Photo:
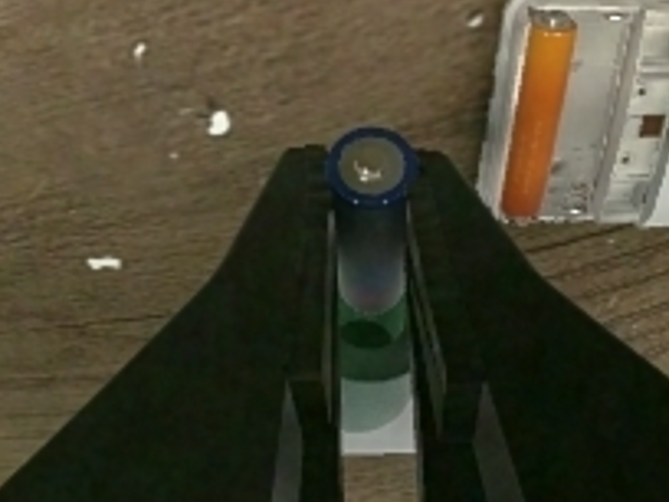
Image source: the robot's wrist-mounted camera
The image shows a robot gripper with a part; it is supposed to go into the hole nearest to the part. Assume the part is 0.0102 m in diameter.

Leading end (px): (372, 285)
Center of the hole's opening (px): (368, 316)
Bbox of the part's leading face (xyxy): [339, 255, 404, 315]
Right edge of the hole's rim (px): (404, 322)
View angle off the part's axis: 18°
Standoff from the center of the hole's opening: 5.4 mm
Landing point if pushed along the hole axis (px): (369, 297)
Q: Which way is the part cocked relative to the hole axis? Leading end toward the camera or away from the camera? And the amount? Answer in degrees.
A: Away, 6°
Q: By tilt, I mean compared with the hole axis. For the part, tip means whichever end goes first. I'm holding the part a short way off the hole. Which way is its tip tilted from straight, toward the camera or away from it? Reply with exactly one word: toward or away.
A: away
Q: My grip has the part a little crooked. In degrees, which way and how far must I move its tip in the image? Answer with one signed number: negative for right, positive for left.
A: 3°
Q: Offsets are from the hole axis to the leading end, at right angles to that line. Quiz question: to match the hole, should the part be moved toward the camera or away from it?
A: Toward it
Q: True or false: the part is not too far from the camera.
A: False
